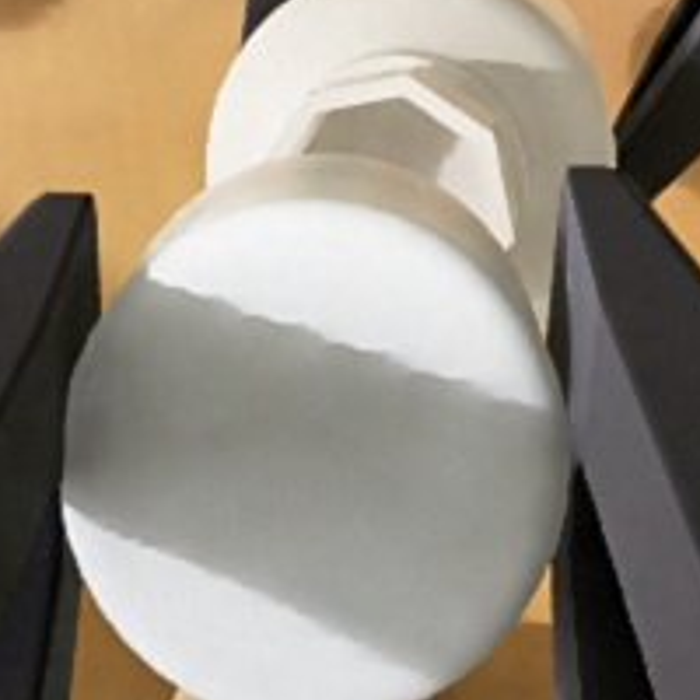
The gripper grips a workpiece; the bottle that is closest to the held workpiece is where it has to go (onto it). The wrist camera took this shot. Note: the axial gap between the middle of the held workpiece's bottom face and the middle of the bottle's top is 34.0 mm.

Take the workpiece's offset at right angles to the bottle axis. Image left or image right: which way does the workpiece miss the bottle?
Image left
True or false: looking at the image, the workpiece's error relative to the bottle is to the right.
False
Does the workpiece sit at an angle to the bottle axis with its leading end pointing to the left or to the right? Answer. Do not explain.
Left
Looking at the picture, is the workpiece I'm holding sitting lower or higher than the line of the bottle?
lower
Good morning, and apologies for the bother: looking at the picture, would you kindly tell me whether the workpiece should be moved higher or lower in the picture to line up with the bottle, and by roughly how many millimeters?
Higher, by 5.2 mm
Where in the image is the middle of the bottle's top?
(381, 209)
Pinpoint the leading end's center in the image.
(325, 371)
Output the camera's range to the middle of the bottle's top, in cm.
16.1 cm
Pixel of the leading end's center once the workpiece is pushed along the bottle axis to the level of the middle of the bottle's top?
(372, 280)
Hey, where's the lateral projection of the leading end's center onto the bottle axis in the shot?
(336, 280)
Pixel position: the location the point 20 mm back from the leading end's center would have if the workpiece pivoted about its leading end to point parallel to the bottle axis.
(283, 452)
